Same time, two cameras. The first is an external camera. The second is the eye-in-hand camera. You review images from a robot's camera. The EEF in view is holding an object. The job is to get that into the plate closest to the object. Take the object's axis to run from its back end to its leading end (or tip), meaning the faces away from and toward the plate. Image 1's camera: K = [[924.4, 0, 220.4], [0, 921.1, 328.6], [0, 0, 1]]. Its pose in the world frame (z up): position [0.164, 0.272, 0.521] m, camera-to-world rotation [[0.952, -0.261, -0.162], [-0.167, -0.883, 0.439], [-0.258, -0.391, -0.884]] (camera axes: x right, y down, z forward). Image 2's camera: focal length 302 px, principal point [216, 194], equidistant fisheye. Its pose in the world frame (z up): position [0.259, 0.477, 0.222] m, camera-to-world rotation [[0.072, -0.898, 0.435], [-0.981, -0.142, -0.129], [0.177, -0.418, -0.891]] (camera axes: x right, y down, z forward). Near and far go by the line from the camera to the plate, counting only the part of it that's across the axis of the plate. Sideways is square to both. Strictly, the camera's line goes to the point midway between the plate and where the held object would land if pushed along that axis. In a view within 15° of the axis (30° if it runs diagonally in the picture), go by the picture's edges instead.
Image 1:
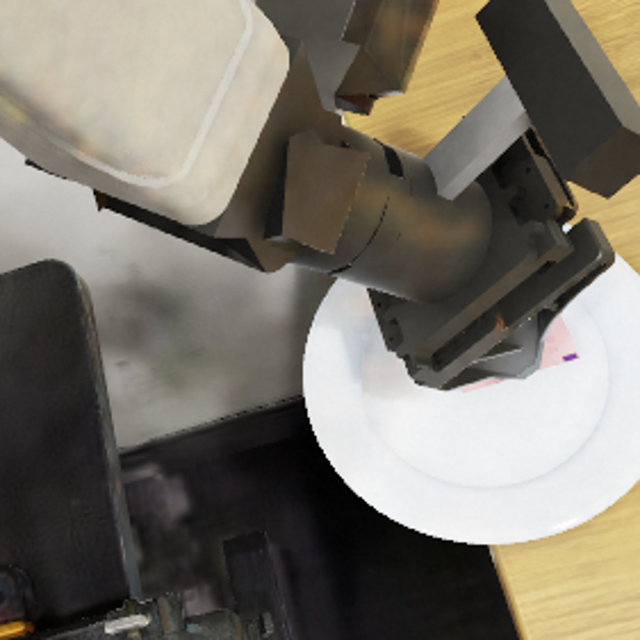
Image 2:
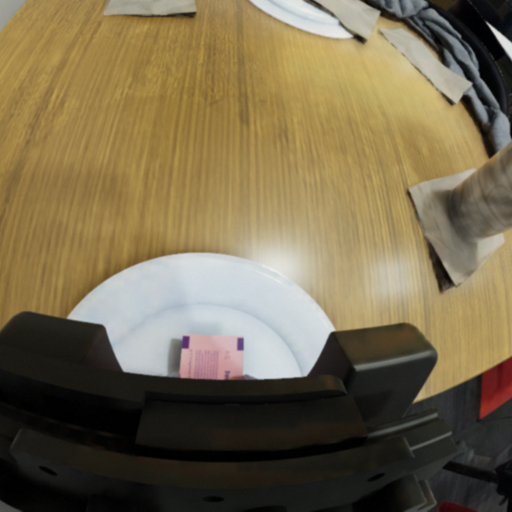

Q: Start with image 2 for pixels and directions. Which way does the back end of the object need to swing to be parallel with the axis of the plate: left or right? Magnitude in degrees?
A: Right, 8°
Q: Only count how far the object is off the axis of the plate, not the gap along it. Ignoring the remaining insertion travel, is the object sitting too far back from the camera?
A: No.
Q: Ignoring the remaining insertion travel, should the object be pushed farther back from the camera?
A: Yes.
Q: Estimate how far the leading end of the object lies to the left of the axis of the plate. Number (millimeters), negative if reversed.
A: -8.7
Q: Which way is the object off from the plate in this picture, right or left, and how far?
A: Right, 8.7 mm
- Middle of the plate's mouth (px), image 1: [481, 363]
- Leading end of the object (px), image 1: [509, 350]
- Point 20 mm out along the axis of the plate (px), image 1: [480, 349]
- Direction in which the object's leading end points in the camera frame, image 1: [0.30, 0.52, 0.80]
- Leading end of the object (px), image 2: [211, 389]
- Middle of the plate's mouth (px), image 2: [207, 410]
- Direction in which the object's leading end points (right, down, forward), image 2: [-0.02, 0.42, 0.91]
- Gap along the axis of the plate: 7.8 mm
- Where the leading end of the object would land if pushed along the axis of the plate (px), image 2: [208, 386]
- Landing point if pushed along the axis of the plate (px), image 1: [509, 356]
